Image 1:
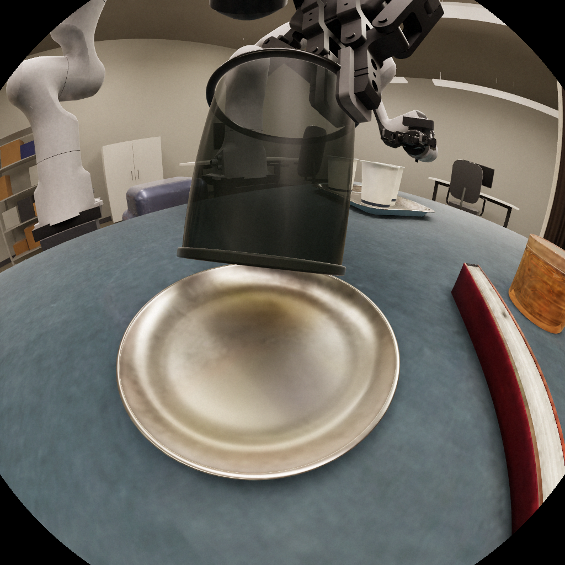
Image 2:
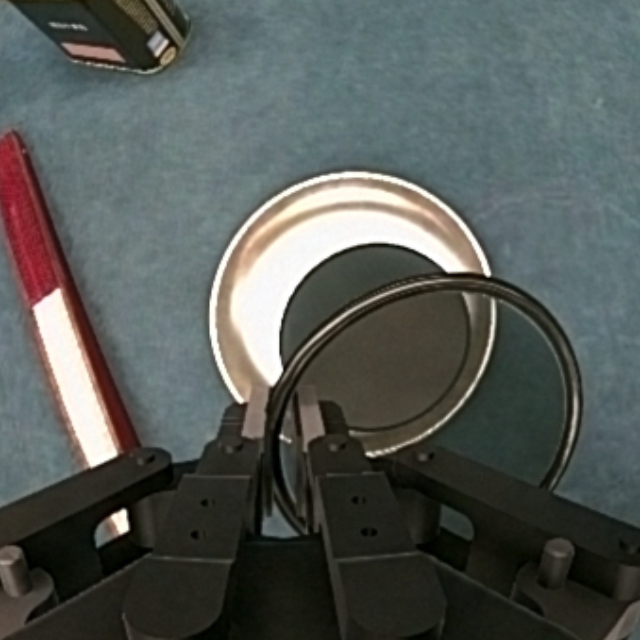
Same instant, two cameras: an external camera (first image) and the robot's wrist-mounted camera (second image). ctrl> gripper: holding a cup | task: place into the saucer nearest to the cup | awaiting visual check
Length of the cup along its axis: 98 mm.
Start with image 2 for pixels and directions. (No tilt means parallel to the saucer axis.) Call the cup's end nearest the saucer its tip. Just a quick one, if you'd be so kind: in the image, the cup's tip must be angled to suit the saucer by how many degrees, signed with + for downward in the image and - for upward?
+23°
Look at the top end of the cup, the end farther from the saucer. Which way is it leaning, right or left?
Right
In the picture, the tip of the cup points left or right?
left
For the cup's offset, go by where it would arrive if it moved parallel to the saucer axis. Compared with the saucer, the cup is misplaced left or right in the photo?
Right
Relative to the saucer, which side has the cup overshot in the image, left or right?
Right
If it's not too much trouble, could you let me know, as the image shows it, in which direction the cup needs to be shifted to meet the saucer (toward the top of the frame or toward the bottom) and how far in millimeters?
Toward the top of the frame, 17 mm
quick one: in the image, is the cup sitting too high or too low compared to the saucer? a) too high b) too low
b
